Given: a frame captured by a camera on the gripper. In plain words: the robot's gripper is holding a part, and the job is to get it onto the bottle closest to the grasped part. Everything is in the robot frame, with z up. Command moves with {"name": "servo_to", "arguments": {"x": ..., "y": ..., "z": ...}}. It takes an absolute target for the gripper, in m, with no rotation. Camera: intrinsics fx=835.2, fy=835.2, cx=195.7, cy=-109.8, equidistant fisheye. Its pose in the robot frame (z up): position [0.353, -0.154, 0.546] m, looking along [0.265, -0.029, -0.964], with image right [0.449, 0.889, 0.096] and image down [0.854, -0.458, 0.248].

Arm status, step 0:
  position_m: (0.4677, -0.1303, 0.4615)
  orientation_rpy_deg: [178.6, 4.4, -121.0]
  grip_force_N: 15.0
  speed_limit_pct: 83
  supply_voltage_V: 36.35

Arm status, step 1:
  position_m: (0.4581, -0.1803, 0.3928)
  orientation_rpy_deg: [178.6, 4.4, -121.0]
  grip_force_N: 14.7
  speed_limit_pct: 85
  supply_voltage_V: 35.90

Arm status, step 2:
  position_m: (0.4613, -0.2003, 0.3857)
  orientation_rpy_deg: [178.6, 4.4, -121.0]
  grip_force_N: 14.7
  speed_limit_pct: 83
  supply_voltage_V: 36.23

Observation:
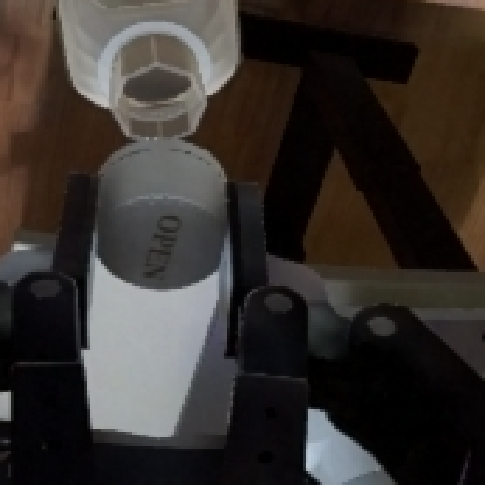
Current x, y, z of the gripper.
(0.4613, -0.2003, 0.3857)
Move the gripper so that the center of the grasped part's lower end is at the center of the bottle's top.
{"name": "servo_to", "arguments": {"x": 0.4559, "y": -0.1965, "z": 0.3560}}
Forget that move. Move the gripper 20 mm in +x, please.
{"name": "servo_to", "arguments": {"x": 0.4813, "y": -0.2003, "z": 0.3857}}
